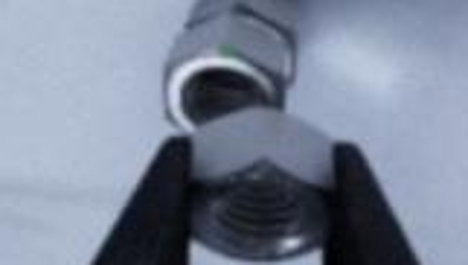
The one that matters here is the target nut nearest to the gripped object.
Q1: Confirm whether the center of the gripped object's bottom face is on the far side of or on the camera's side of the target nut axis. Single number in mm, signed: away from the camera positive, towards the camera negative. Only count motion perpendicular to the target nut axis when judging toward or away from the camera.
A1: -2
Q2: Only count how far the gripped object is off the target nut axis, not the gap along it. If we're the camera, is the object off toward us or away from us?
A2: toward us
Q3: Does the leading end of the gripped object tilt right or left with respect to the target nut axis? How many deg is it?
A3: left, 6°
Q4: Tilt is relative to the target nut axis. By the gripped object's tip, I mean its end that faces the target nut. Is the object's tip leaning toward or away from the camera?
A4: It's leaning toward the camera.
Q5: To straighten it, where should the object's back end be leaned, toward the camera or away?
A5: It should be leaned toward the camera.
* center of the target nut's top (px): (221, 103)
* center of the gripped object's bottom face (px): (260, 155)
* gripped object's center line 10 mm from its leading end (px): (259, 209)
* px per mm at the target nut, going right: 5.2
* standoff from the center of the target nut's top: 12 mm
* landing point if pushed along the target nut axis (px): (267, 105)
